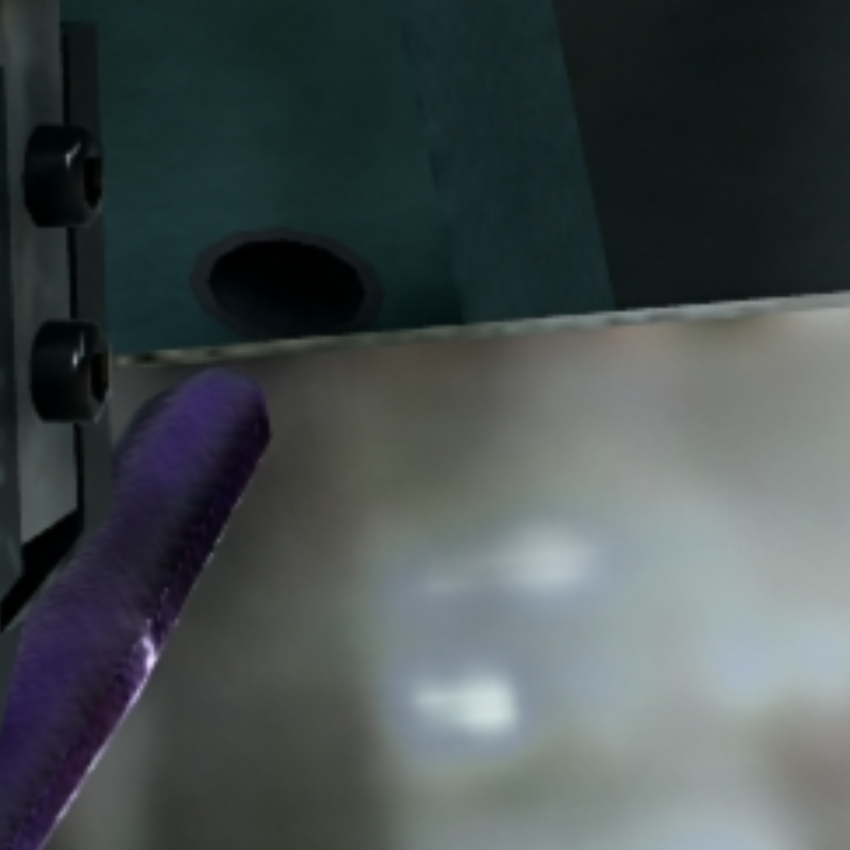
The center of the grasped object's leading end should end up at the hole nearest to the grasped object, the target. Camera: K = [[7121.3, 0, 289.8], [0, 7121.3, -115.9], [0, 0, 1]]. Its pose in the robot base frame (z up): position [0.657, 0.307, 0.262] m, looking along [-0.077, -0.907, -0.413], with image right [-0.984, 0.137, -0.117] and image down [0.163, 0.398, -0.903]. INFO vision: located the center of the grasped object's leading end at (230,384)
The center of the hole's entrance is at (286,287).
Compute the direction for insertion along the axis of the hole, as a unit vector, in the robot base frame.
[-0.32, -0.95, 0.00]
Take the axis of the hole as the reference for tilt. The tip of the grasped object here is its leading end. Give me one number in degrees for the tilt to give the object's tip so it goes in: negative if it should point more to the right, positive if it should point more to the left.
+5°
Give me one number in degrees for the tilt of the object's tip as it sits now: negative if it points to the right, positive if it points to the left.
-5°
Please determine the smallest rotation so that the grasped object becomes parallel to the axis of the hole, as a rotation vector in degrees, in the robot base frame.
[-2, 1, 5]
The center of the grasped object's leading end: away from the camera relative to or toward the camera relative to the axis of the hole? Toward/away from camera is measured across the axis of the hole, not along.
Toward
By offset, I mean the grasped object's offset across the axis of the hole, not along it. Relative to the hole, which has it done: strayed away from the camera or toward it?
toward
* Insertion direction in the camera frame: [0.18, -0.43, 0.88]
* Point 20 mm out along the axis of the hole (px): (226,441)
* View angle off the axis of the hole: 31°
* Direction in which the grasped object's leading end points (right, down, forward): [0.27, -0.40, 0.87]
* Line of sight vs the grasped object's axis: 33°
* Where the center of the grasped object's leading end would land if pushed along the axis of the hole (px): (286,240)
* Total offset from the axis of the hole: 3.5 mm
